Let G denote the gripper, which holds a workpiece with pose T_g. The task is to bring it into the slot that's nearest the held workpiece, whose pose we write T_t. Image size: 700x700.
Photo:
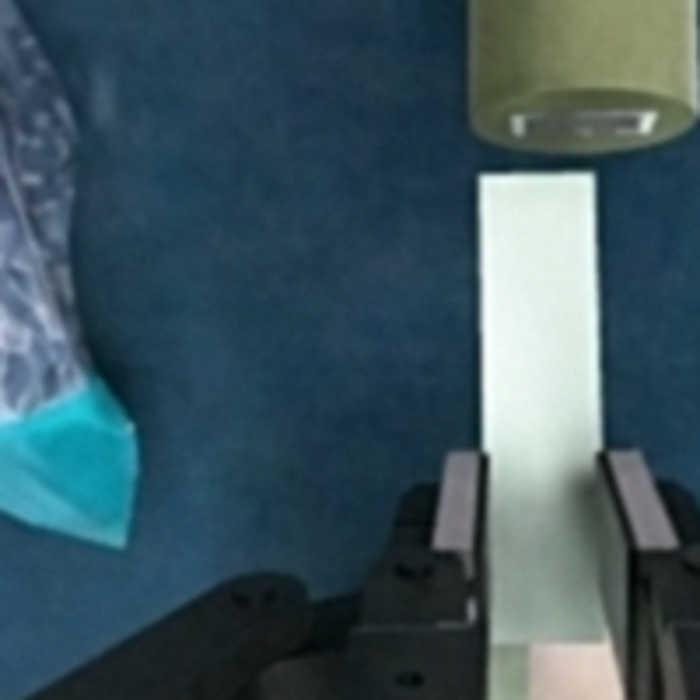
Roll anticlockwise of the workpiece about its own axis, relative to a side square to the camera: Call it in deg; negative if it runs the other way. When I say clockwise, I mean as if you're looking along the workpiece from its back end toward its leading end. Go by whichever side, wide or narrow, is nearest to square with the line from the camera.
-4

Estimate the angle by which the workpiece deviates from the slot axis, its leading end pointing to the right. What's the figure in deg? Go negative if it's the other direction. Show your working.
Leading end at (535, 180)
50 mm back along its center line: (541, 476)
If it were straight, that would be at (537, 476)
The difference has a component of 4.6 px to the right
At about 6.07 px/mm, that's 4.6 / 6.07 = 0.8 mm
Its back end leans asin(0.8 / 50) = 1° that way, so its leading end points to the left
=> -1

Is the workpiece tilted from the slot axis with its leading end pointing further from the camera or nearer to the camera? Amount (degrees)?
0°

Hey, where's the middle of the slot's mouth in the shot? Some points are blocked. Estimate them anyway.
(582, 124)

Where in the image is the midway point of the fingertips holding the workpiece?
(545, 527)

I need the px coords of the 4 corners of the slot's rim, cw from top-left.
(523, 116), (645, 114), (639, 131), (523, 133)

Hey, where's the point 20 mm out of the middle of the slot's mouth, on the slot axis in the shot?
(583, 237)

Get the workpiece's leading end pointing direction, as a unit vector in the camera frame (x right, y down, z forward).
[-0.01, -0.99, 0.11]

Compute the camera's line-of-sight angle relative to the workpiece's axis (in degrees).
76°

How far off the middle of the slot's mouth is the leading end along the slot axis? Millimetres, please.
10.3 mm

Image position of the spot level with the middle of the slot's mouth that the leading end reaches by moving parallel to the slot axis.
(535, 121)

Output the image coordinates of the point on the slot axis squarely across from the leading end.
(583, 182)
